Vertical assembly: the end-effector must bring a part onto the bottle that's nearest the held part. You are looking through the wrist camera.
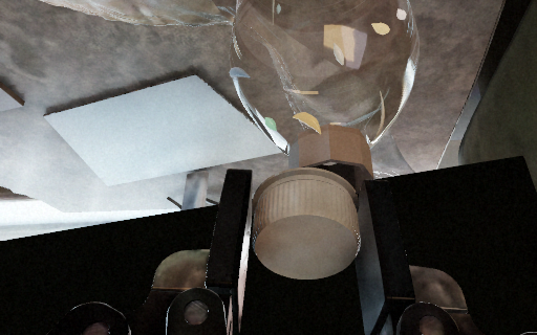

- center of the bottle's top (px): (331, 181)
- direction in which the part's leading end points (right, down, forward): [0.05, -0.65, 0.75]
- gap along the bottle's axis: 0.0071 m
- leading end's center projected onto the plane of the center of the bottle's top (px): (304, 184)

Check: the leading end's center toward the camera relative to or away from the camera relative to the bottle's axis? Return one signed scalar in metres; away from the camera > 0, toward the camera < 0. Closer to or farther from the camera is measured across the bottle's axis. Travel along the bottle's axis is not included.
+0.0015

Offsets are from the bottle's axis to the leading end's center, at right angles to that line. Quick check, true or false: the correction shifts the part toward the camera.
True

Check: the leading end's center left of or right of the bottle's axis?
left

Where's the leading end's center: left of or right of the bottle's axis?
left

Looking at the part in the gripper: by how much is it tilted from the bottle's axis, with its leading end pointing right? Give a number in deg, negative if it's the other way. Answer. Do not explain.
0

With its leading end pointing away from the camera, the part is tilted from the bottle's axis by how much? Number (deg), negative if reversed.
+18

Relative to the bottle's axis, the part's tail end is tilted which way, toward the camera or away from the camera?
toward
